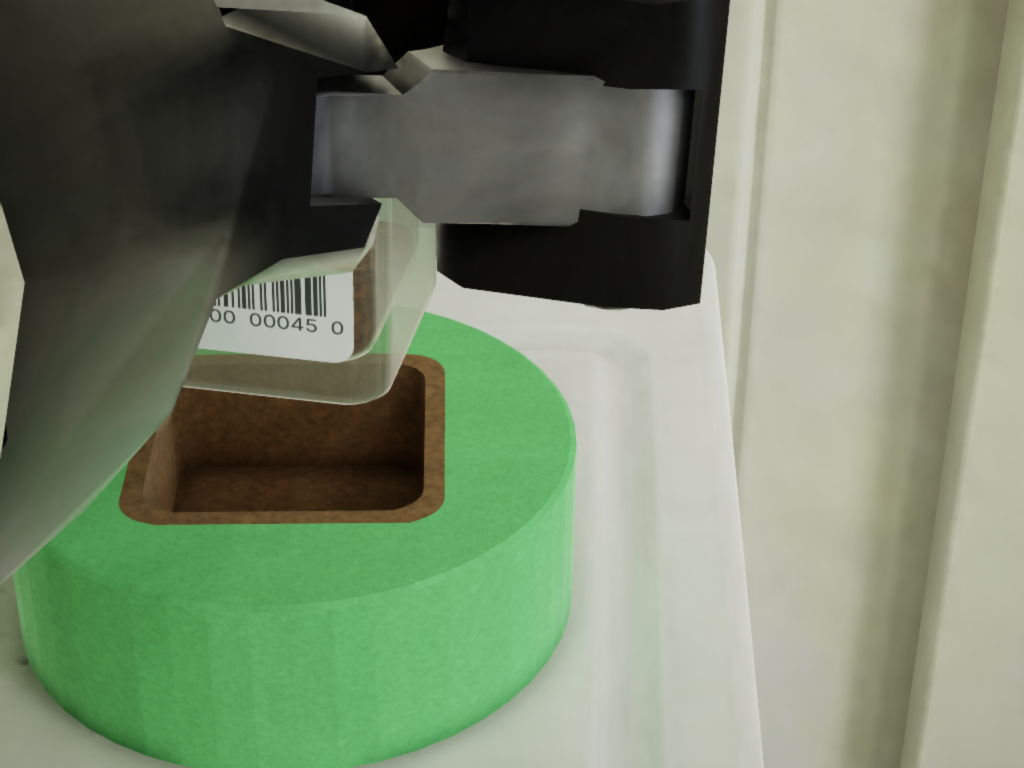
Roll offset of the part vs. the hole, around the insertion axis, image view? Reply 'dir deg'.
cw 11.3
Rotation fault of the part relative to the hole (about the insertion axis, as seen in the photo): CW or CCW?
CW
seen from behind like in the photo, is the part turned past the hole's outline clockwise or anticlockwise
clockwise
